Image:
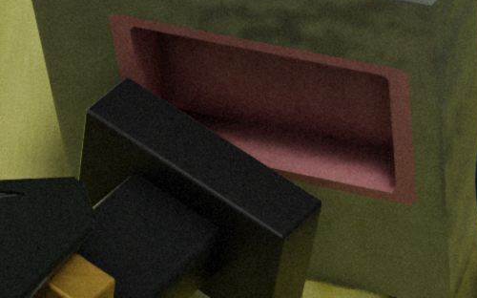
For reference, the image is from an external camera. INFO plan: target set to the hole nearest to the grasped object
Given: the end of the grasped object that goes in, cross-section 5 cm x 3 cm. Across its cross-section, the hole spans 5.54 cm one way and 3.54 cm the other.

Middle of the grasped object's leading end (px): [216, 185]
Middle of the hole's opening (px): [264, 110]
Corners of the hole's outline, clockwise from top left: [129, 25], [388, 76], [396, 194], [150, 142]
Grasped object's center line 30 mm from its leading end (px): [123, 268]
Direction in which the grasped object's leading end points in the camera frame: [0.57, -0.51, 0.64]
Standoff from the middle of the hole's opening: 16.8 mm
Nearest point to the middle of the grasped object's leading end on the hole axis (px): [236, 169]
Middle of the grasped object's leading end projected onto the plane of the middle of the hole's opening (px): [244, 126]
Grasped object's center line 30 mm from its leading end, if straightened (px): [162, 297]
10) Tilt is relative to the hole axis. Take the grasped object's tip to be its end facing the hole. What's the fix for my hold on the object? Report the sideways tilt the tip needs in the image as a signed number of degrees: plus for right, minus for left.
-18°
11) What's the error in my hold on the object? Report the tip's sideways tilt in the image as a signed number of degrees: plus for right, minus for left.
18°
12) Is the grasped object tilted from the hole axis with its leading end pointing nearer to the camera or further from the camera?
Further
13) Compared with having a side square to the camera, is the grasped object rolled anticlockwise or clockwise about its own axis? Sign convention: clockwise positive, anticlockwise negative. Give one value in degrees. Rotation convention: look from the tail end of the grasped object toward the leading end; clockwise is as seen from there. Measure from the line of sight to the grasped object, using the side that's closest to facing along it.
-25
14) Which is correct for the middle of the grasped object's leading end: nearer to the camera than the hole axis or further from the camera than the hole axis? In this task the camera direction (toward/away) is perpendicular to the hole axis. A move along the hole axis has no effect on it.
Further
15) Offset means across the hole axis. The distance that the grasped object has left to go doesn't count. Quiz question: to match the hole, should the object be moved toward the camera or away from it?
Toward it
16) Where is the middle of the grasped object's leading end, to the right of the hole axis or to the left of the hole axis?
Left
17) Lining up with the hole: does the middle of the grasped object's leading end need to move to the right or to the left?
Right
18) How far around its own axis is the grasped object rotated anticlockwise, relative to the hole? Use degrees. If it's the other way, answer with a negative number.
-10
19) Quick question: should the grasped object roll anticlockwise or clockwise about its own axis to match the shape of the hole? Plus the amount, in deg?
Anticlockwise, 10°
